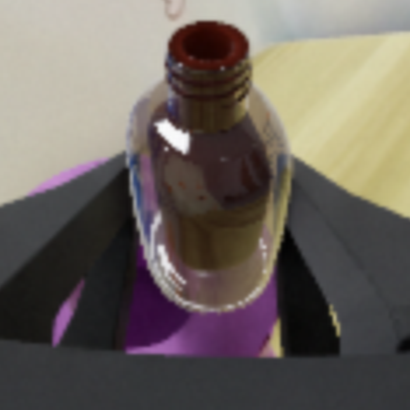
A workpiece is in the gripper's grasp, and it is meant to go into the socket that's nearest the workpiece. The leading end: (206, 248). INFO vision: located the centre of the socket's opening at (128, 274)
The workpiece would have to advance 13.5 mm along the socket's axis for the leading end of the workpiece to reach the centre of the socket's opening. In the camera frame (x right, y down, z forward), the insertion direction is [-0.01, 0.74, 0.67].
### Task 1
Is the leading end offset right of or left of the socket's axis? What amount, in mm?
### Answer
right, 17.2 mm
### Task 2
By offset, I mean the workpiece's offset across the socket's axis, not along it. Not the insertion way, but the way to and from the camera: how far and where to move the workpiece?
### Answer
2.7 mm farther from the camera
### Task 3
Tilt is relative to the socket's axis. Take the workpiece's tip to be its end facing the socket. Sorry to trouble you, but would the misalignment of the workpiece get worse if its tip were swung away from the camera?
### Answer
No
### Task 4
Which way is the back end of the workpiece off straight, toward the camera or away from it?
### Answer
Away from the camera, by 5°.
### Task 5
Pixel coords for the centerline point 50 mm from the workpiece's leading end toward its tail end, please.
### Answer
(208, 56)
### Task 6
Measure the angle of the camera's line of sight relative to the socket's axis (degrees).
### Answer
27°
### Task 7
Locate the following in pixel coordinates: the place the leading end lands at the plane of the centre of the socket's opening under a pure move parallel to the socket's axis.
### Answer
(206, 277)
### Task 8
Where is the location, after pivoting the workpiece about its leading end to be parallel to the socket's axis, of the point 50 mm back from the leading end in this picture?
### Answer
(208, 76)
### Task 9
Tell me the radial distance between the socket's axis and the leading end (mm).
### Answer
17.4 mm
